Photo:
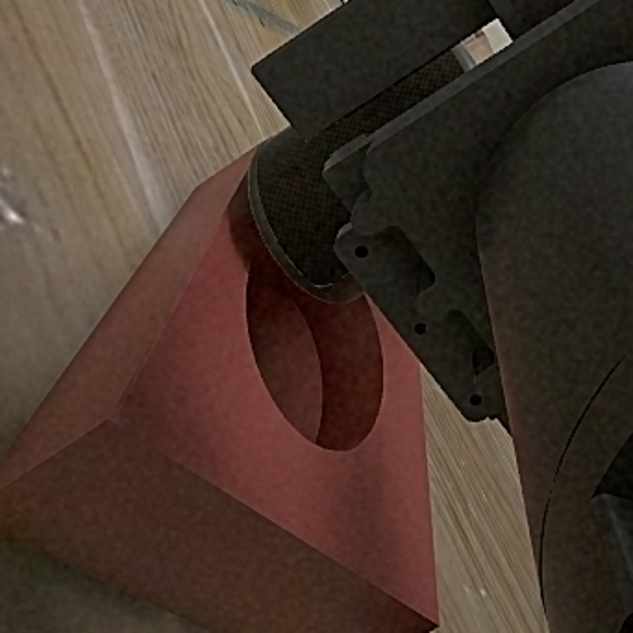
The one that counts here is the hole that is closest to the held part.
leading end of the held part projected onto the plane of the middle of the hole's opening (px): [291, 229]
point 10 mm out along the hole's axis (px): [343, 311]
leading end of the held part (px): [309, 217]
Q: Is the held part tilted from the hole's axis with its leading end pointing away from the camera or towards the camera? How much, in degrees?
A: towards, 1°
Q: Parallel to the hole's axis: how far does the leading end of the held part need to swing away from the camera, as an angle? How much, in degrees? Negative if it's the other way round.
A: 1
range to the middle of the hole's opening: 21.5 cm
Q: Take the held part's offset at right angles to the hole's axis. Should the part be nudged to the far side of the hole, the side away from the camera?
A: No
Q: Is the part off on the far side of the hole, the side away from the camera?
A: Yes
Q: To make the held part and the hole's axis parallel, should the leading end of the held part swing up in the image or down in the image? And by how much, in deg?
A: down, 1°
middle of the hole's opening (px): [323, 323]
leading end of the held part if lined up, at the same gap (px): [343, 311]
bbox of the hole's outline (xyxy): [246, 228, 383, 450]
